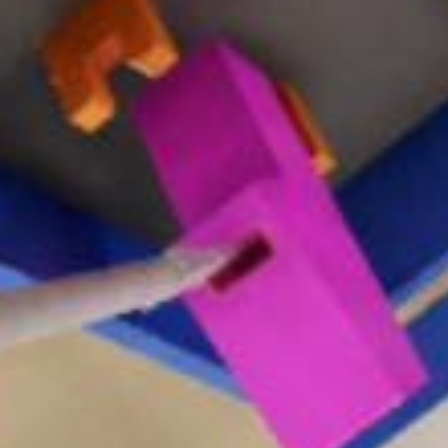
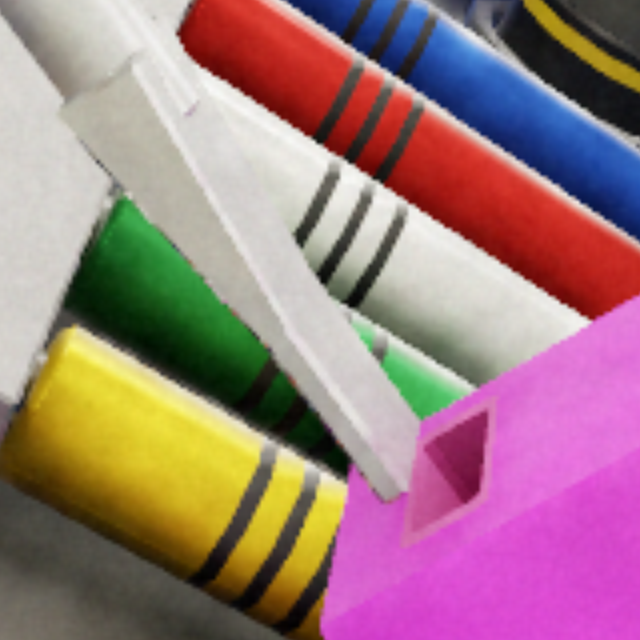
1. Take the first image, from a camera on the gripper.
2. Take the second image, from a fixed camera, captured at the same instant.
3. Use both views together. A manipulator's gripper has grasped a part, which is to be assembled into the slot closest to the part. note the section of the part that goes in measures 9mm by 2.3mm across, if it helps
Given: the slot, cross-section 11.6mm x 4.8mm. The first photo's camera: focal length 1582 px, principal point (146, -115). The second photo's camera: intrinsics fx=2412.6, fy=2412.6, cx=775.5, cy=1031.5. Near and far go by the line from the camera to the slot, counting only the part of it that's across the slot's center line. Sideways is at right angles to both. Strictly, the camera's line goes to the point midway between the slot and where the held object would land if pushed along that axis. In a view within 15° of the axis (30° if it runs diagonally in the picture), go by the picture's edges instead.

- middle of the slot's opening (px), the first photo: (237, 260)
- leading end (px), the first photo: (215, 264)
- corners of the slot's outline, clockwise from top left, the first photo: (200, 269), (256, 226), (274, 252), (218, 295)
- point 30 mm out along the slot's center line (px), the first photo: (168, 280)
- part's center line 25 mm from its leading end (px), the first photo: (158, 278)
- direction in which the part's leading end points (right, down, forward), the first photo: [0.36, 0.14, 0.92]
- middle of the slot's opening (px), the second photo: (450, 469)
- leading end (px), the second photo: (404, 467)
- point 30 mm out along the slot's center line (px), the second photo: (115, 7)
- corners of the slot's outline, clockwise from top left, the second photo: (422, 444), (489, 406), (480, 495), (409, 536)
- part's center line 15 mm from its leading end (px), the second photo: (241, 244)
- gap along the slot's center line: 2 mm
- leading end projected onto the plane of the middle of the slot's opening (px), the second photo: (428, 499)
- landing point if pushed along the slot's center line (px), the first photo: (220, 262)
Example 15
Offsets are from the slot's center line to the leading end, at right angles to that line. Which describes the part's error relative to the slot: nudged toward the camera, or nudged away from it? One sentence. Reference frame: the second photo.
It's nudged toward the camera.
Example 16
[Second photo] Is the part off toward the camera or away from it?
toward
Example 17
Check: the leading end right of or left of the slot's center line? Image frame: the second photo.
left
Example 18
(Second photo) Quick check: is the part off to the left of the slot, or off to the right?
It's off to the left.
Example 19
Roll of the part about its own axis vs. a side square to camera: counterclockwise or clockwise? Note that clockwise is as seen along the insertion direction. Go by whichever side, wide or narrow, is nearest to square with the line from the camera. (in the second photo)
clockwise
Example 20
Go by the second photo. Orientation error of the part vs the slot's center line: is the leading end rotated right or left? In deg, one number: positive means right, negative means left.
0
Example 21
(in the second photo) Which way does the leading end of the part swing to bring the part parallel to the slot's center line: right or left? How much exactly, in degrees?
0°
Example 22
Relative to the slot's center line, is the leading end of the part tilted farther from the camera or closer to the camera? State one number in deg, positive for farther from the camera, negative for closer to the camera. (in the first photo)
1
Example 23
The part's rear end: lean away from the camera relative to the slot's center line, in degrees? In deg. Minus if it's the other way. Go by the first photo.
-1
